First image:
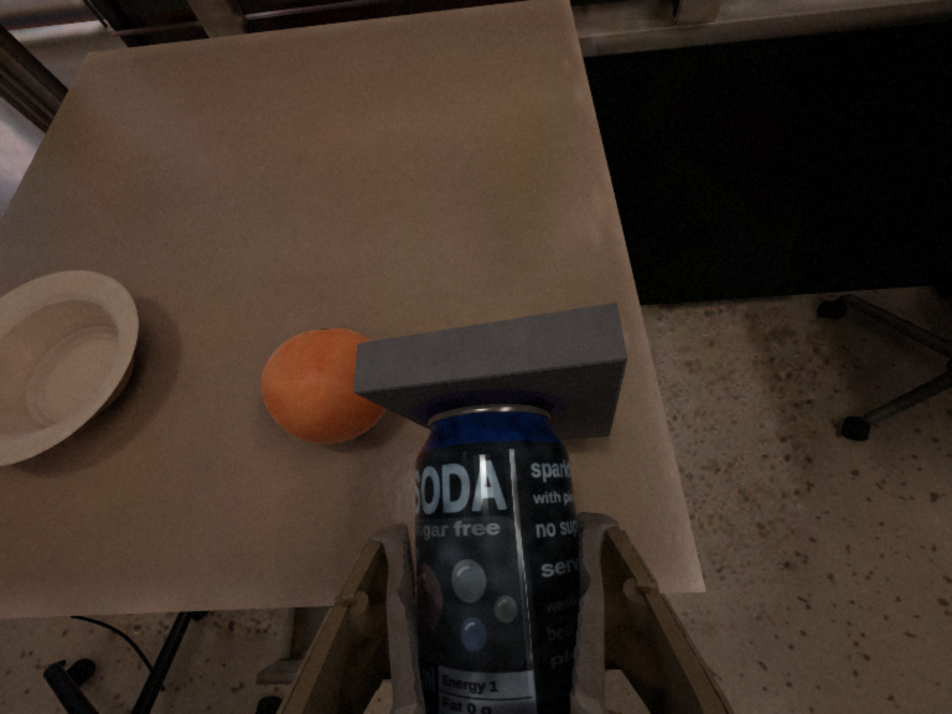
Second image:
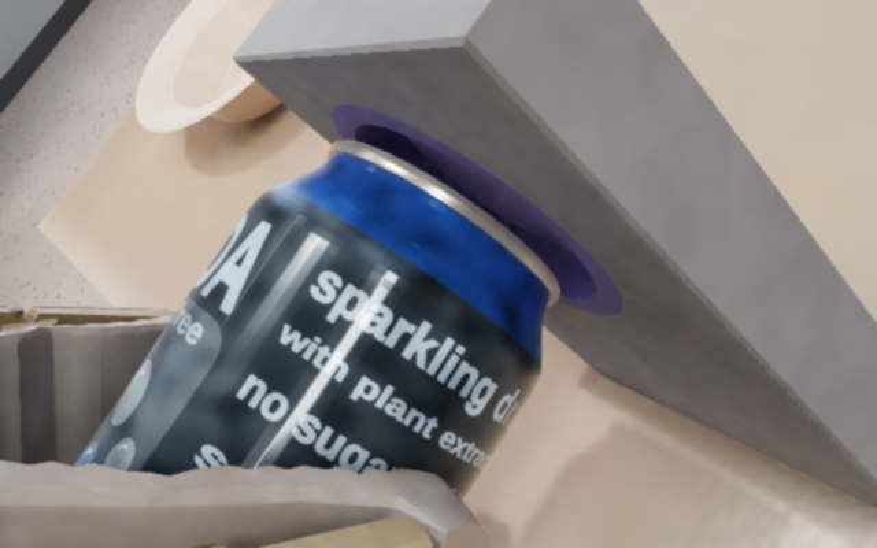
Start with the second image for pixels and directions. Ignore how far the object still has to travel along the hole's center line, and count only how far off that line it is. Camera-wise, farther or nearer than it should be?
Nearer

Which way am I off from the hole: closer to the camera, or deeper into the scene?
Closer to the camera.

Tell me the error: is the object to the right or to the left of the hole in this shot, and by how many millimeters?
To the left, 4.0 millimeters

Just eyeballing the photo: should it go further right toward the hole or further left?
It should go further right.

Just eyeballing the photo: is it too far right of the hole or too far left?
It's too far left.
